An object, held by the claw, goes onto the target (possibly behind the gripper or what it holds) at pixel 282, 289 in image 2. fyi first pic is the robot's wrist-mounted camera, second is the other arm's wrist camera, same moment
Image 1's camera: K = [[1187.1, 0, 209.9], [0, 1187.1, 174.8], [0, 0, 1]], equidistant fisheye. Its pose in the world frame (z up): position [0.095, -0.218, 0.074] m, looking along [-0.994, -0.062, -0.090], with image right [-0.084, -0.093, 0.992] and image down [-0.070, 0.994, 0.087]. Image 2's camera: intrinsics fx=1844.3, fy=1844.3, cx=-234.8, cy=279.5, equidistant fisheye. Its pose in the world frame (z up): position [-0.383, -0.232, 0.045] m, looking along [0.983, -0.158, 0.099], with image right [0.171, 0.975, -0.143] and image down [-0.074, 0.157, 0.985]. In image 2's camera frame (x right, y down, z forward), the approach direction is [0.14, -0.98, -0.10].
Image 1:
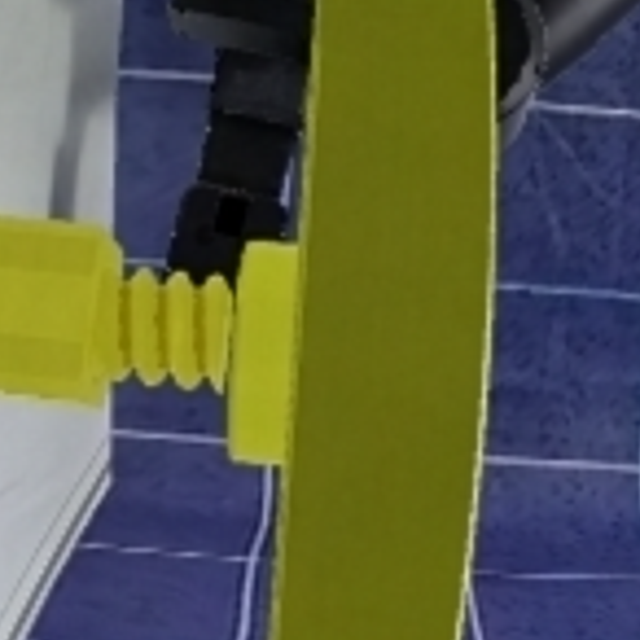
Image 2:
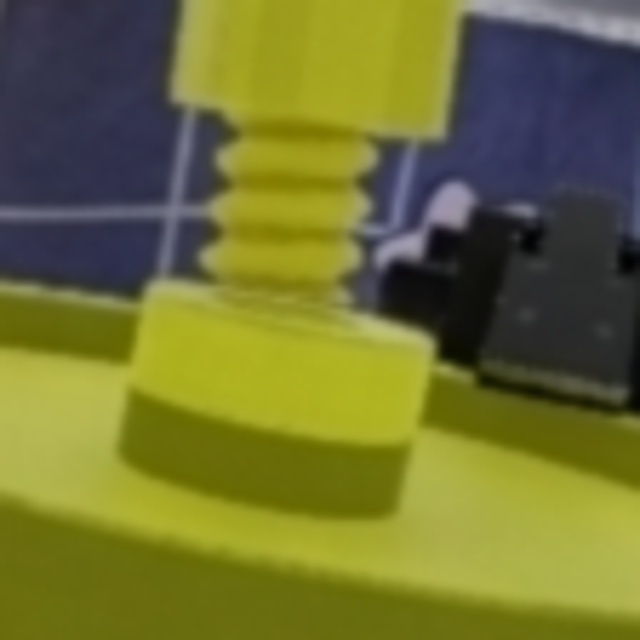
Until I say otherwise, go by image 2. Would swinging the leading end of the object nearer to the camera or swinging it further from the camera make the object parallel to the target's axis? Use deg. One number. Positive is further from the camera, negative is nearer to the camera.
1

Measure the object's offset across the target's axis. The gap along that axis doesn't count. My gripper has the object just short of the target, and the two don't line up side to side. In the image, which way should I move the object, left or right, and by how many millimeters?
Left, 1.8 mm

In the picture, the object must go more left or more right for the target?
More left
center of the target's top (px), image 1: (226, 340)
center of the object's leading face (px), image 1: (240, 351)
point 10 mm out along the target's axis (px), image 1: (279, 345)
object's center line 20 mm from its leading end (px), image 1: (347, 358)
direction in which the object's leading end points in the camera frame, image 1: [-0.99, -0.06, 0.11]
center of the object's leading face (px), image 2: (291, 311)
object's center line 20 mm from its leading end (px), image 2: (263, 451)
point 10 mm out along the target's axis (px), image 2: (270, 360)
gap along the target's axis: 2.8 mm
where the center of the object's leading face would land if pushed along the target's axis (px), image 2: (295, 291)
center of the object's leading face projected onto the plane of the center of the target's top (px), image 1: (225, 349)
